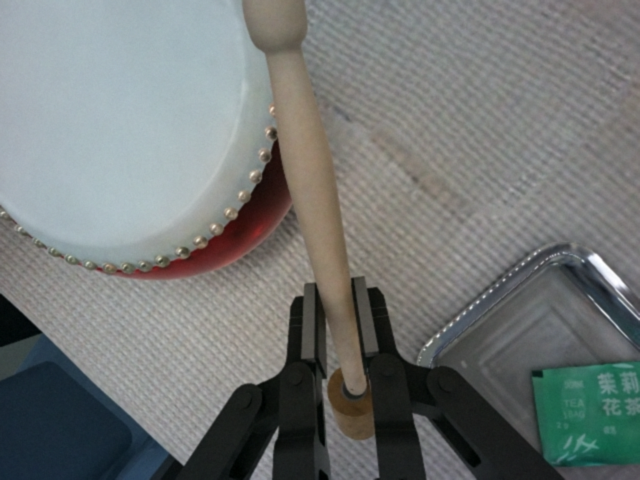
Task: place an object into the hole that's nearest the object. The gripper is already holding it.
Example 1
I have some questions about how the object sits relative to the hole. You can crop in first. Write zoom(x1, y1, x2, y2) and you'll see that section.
zoom(310, 320, 410, 420)
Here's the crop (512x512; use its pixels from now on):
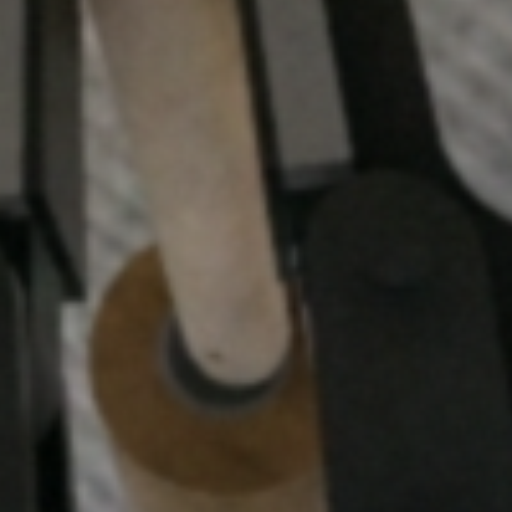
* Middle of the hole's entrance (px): [223, 348]
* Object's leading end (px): [238, 334]
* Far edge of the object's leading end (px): [227, 282]
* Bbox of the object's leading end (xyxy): [188, 282, 288, 388]
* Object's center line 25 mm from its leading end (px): [223, 268]
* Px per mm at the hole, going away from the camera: 6.7
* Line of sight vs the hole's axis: 27°
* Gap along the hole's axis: 3.2 mm
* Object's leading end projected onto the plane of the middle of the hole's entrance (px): [240, 344]
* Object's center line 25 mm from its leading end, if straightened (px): [220, 241]

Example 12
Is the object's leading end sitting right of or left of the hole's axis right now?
Right

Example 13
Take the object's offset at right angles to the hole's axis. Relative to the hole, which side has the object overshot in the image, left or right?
Right

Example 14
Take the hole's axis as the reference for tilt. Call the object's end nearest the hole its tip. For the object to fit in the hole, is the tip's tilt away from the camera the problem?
Yes

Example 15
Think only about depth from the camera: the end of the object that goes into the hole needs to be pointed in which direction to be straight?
Toward the camera
